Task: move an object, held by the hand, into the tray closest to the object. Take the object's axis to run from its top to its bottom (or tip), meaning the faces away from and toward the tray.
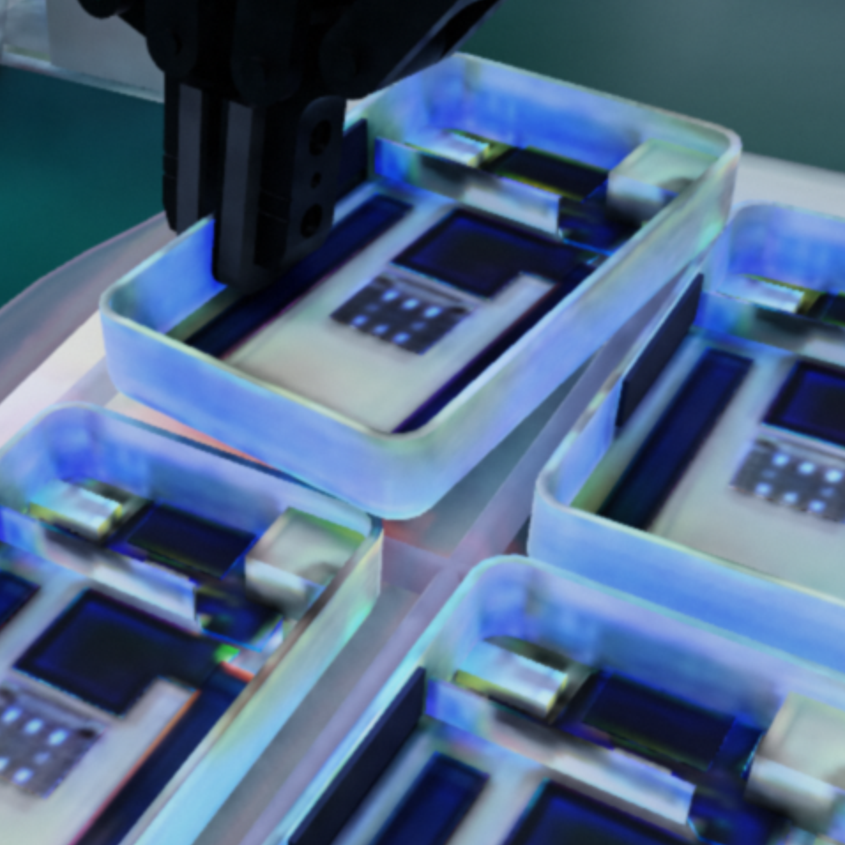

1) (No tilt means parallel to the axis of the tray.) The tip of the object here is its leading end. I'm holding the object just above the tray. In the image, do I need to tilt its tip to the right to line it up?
No

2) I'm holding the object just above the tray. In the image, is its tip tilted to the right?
Yes

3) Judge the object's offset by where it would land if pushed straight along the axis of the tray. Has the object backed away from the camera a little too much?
No

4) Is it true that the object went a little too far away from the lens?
No

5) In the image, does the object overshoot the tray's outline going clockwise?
Yes.

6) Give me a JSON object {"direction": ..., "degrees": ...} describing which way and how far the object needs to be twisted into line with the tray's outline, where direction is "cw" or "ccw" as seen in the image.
{"direction": "ccw", "degrees": 9}

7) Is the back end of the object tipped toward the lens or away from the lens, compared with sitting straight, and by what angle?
Toward the lens, 2°

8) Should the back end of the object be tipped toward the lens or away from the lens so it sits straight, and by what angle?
Away from the lens, 2°

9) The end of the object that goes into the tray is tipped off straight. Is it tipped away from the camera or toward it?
away

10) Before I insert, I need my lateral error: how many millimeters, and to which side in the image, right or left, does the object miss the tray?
6 mm, right

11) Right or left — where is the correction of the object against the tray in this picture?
Left
